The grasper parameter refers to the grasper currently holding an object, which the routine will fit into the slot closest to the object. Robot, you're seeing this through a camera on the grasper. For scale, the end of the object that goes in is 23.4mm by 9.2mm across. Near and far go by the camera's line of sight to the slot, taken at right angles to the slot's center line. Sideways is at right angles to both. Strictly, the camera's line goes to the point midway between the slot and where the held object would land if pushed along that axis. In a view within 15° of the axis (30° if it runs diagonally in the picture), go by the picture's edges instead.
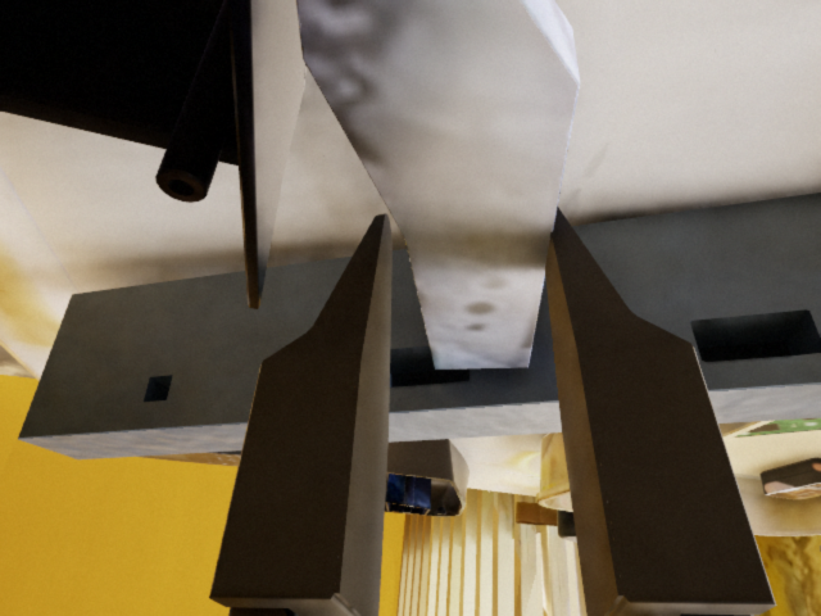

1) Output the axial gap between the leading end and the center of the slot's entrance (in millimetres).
2.2
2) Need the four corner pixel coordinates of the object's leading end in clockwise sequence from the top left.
[434, 337], [526, 334], [528, 368], [433, 370]
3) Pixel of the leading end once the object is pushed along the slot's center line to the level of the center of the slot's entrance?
[481, 356]
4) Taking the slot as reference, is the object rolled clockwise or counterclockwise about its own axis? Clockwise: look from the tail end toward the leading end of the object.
Clockwise
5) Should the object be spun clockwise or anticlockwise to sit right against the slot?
anticlockwise
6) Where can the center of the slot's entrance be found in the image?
[420, 365]
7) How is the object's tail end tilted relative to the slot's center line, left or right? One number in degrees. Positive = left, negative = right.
-4
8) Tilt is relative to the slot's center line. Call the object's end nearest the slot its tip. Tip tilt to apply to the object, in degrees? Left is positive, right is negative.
-4°
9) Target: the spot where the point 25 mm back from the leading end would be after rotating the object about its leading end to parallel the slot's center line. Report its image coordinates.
[463, 303]
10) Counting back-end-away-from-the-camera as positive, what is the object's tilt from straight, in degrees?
-5 degrees
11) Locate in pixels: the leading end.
[480, 352]
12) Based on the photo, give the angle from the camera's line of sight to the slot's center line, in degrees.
27
